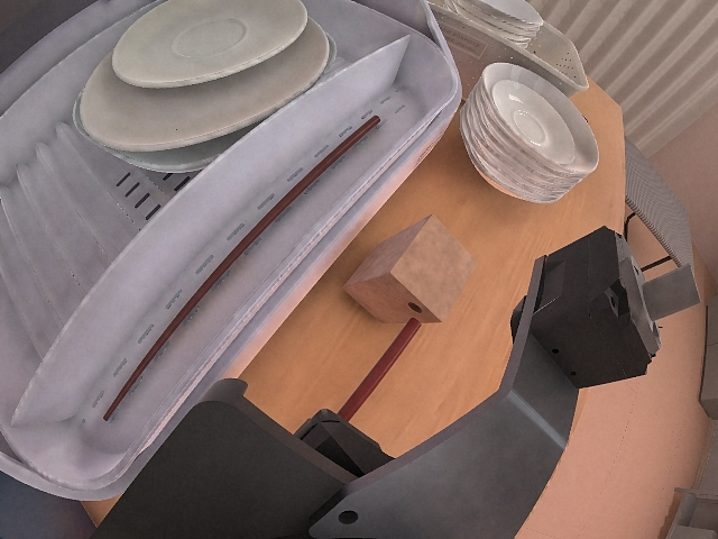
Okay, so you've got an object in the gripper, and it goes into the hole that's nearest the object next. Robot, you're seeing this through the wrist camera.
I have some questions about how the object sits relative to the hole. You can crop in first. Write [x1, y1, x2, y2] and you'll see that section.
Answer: [370, 270, 490, 390]
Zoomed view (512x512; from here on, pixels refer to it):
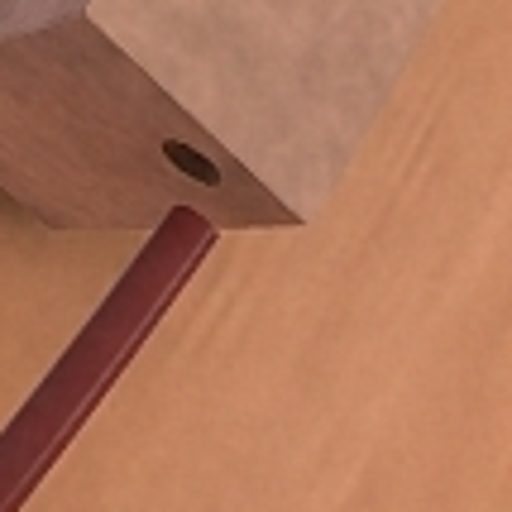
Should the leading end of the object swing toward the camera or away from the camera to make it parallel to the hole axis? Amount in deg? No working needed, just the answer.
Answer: Away, 1°
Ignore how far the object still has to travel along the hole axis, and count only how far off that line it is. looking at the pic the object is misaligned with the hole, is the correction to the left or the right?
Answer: to the left
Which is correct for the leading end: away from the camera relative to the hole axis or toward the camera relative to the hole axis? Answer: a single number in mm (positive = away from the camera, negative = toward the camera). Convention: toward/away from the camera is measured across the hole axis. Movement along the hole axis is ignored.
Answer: 2
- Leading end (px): (195, 222)
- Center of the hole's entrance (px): (191, 162)
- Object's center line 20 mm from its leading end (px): (90, 365)
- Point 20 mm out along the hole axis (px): (91, 308)
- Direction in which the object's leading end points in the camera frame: [0.61, -0.72, 0.34]
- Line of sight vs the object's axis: 71°
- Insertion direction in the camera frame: [0.58, -0.73, 0.36]
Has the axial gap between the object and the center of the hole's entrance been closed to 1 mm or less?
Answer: No
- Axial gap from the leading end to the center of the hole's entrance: 5 mm
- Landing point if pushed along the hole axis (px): (218, 188)
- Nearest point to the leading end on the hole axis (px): (168, 197)
